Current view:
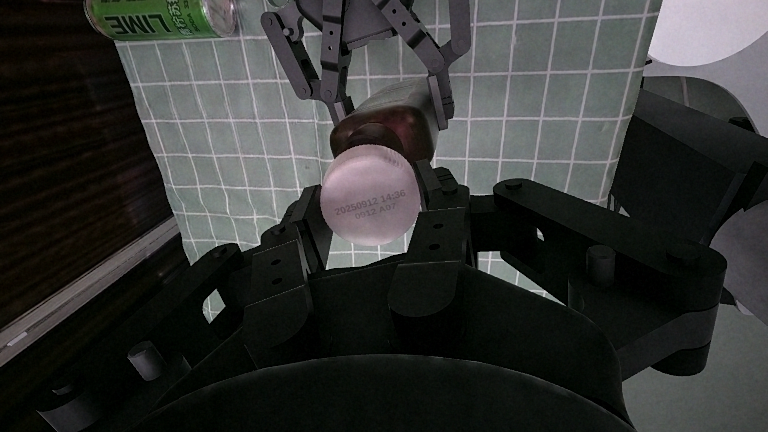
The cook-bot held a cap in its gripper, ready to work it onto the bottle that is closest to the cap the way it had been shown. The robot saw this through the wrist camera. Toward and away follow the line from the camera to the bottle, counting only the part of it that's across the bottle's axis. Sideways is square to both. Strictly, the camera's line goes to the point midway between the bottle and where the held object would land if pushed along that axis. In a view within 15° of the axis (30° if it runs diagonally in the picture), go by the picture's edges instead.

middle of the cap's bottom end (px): (370, 189)
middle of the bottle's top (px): (366, 167)
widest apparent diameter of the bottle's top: 67 px
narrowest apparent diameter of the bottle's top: 60 px
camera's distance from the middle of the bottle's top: 19.3 cm
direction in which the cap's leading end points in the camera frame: [-0.05, -0.49, 0.87]
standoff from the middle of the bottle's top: 31.7 mm
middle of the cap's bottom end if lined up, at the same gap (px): (349, 192)
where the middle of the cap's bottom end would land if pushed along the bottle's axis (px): (384, 164)
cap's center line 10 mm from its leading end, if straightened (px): (364, 199)
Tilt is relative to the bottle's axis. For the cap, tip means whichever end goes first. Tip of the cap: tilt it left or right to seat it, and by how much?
Right by 13°
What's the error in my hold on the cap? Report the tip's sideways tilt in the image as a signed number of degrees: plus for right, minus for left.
-13°
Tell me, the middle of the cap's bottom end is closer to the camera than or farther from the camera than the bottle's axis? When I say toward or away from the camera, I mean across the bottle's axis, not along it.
closer
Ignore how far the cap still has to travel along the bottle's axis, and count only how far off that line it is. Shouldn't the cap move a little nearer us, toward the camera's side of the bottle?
No
